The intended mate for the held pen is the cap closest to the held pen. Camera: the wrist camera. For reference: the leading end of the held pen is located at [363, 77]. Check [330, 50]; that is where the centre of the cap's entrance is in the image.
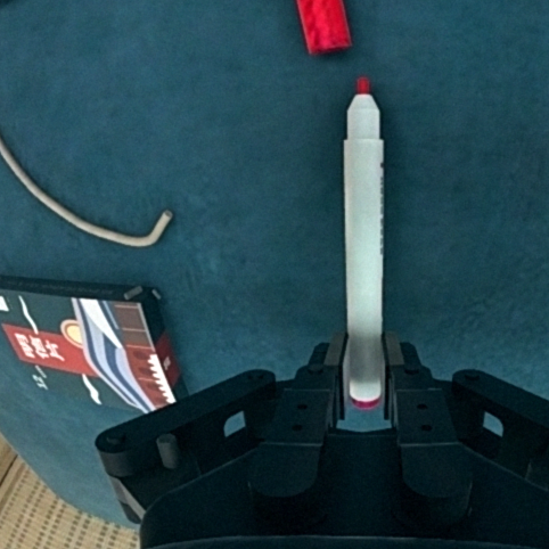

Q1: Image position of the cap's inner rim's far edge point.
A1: [331, 51]
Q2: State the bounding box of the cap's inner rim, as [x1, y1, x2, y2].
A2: [312, 46, 348, 54]
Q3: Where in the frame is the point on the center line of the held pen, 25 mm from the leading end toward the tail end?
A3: [363, 142]
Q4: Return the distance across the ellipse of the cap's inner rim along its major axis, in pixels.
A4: 37
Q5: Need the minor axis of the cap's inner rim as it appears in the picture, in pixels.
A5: 3
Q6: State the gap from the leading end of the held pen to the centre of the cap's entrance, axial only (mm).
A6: 13
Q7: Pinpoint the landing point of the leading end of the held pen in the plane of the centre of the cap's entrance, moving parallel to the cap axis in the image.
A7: [356, 44]
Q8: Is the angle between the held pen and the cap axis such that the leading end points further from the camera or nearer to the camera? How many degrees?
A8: 15° further
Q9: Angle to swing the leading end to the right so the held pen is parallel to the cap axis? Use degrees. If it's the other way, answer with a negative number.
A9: -11
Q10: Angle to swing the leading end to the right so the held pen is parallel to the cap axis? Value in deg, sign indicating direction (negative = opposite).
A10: -11
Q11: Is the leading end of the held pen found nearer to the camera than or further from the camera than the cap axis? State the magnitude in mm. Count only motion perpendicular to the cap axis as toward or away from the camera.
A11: Can't tell exactly from this view: probably between 8 mm nearer and 15 mm further. A closer look or another angle would help.
